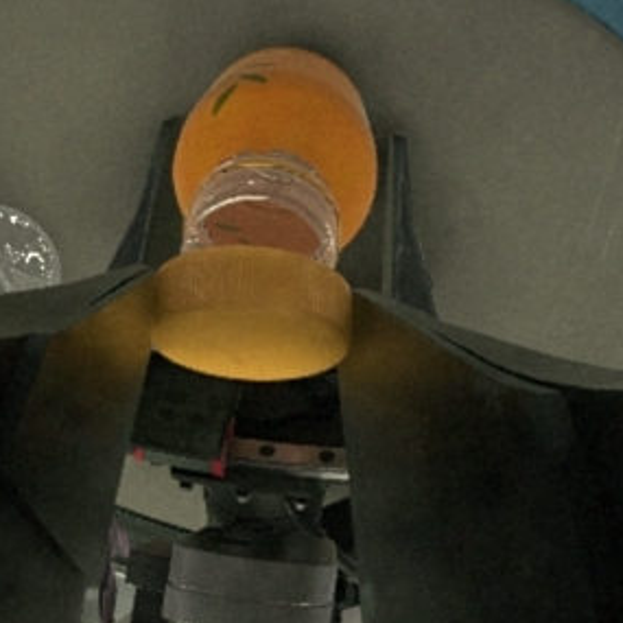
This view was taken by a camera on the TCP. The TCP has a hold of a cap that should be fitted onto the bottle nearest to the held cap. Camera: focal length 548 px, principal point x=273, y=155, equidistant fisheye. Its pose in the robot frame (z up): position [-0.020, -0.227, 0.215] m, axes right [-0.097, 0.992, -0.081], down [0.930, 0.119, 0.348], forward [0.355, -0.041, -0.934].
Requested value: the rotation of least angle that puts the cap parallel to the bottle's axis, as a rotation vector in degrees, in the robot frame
[4, -28, 0]
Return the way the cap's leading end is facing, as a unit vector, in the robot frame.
[-0.47, -0.07, -0.88]
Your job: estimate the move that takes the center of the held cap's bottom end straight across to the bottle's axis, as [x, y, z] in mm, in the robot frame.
[0.3, -0.6, 0.0]
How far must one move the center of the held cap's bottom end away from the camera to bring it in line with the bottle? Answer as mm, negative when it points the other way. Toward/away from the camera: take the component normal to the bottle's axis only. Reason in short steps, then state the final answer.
Leading end at x=251, y=296, bottle at x=256, y=263
Gap along the axis ≈ 13.5 mm
Pushed straight on, it lands at x=258, y=262
Its miss has a component of 1.3 px toward the camera
Scale that way ≈ 3.71 px/mm
Offset = 1.3 / 3.71 = 0.4 mm
So: 0.4
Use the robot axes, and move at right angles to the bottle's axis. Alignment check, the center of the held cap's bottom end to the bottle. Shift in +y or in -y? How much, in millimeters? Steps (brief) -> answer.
Move right ≈ -0.5 mm, along [0.09, 1.00, 0.00]
Move away from the camera ≈ 0.3 mm, along [1.00, -0.09, 0.00]
y: -0.5 × 1.0 + 0.3 × -0.09 = -0.5 mm
So: -y, 0.5 mm
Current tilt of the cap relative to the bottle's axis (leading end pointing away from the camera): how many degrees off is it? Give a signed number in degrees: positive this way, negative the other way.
-28
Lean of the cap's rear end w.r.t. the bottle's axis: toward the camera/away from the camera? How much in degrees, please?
away, 28°
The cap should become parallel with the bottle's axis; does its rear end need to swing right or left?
left
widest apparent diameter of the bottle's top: 152 px
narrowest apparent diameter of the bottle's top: 127 px
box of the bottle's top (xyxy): [181, 194, 332, 322]
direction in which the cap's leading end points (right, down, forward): [0.05, -0.75, 0.66]
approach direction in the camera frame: [0.08, -0.35, 0.93]
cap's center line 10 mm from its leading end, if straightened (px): x=245, y=326
